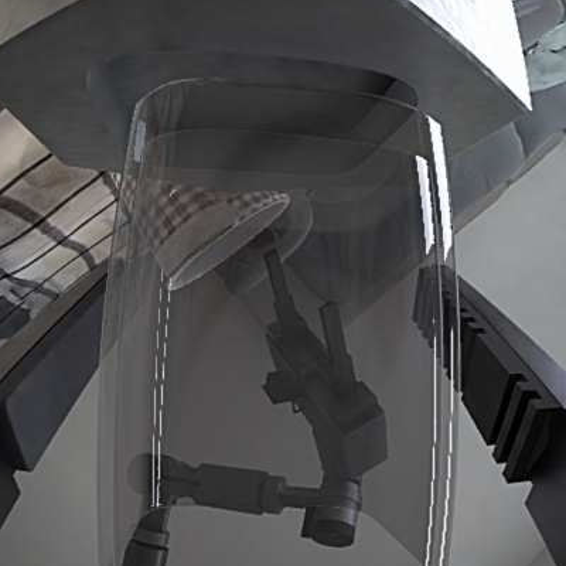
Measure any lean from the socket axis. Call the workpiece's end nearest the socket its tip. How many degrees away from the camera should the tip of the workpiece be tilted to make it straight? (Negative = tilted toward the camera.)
-7°

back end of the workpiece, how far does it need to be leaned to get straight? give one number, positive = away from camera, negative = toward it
+7°

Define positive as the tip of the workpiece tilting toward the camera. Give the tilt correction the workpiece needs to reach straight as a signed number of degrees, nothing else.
7

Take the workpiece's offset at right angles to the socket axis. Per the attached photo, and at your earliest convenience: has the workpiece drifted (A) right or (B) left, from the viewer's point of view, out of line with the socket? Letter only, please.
A

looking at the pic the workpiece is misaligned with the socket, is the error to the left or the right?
to the right

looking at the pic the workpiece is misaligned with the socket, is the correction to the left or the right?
to the left
